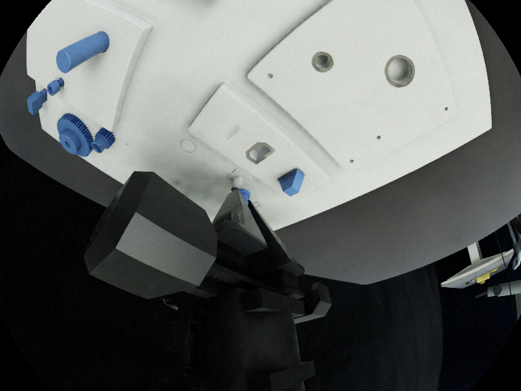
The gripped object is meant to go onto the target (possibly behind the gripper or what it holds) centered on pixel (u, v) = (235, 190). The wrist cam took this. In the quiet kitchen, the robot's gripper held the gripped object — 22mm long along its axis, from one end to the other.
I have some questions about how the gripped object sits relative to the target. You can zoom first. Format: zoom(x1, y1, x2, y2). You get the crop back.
zoom(180, 140, 280, 240)
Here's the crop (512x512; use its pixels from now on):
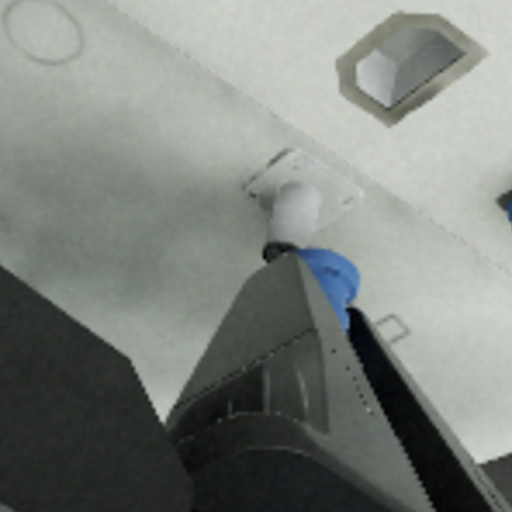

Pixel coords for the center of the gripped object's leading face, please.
(321, 271)

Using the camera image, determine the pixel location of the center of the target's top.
(283, 257)

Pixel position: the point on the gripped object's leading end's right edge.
(360, 281)

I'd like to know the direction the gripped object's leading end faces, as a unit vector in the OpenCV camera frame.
[0.14, -0.81, 0.57]

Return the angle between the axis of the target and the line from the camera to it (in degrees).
54

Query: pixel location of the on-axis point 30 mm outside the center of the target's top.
(247, 399)

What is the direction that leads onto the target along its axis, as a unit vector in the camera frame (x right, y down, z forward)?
[0.13, -0.80, 0.59]

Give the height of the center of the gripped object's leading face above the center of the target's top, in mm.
3.1

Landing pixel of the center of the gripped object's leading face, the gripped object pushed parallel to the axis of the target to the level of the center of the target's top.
(324, 257)

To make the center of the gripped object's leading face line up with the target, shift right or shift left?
Left

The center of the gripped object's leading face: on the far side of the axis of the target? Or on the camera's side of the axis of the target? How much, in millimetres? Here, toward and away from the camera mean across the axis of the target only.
3.0 mm to the camera's side

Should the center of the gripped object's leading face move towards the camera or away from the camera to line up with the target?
Away
